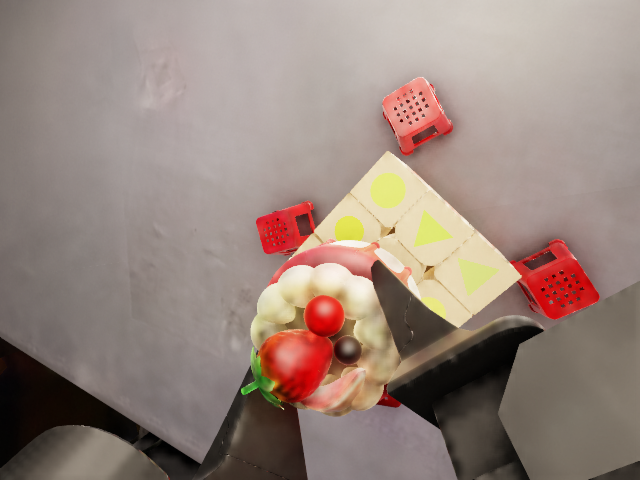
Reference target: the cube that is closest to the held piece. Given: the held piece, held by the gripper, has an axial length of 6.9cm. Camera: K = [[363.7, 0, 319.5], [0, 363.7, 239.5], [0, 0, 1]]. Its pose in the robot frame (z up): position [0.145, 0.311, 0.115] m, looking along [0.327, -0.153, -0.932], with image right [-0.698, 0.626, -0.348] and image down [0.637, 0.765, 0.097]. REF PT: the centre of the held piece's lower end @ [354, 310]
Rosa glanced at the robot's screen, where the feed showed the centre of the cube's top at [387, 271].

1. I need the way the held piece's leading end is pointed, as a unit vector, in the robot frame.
[0.00, 0.00, -1.00]

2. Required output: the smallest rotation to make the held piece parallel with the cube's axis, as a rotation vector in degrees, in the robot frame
[0, 0, 0]

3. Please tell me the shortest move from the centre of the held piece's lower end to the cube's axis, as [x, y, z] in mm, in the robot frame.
[-19.0, -3.8, 0.0]

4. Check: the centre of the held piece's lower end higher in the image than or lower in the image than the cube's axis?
Lower

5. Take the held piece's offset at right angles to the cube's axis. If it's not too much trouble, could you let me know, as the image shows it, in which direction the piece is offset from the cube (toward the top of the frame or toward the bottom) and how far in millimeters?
Toward the bottom of the frame, 15.5 mm

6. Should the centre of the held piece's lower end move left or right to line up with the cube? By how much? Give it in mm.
Right, 11.6 mm

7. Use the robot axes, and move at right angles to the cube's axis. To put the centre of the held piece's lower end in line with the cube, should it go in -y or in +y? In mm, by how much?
-y, 3.8 mm

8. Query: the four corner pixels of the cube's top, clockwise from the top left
[386, 148], [524, 276], [388, 386], [279, 267]

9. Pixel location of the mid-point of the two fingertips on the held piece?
[322, 311]

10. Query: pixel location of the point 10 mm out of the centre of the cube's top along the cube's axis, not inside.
[384, 275]

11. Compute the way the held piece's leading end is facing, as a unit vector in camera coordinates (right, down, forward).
[0.34, -0.10, 0.93]

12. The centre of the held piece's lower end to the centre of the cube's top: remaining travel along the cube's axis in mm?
Hard to tell from nearly end-on: probably 14 to 34 mm. A look from the side would help.

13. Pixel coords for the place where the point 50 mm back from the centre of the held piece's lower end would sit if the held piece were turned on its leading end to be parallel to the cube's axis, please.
[316, 350]

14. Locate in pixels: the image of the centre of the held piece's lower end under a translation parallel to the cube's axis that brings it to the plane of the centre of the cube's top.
[365, 298]
